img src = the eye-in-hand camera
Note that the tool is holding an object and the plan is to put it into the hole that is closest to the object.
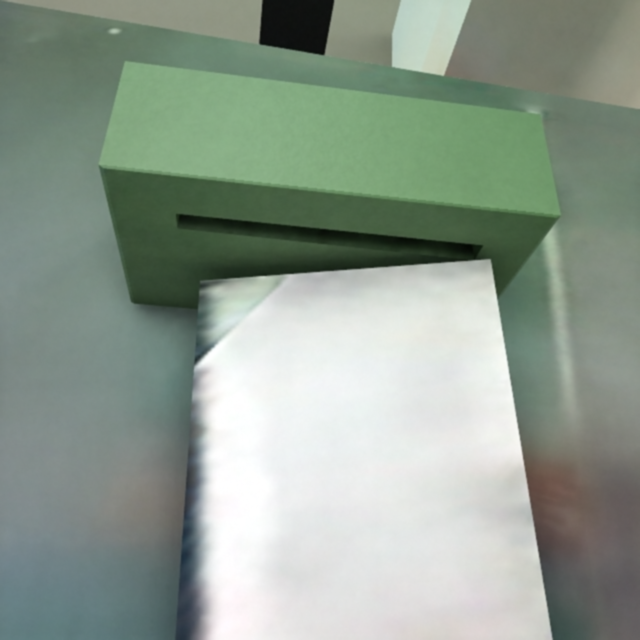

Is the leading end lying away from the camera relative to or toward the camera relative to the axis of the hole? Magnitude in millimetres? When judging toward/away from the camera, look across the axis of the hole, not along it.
Away, 11 mm

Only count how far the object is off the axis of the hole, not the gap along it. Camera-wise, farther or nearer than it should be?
Farther

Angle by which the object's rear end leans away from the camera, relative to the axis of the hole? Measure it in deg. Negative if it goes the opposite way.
+3

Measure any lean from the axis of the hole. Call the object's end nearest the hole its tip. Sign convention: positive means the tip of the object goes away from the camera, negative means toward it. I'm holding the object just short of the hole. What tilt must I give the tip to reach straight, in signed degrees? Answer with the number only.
3

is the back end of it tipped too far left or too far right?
right

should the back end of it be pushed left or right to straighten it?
left

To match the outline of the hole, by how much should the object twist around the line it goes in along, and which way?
Clockwise, 14°.

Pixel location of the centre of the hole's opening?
(331, 238)

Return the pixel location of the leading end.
(343, 275)

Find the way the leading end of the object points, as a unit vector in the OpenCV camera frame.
[-0.02, -0.90, 0.44]

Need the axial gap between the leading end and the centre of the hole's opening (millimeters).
4 mm

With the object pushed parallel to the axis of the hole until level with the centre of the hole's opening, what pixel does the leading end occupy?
(343, 262)

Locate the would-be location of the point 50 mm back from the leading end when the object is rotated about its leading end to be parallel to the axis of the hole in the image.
(342, 453)
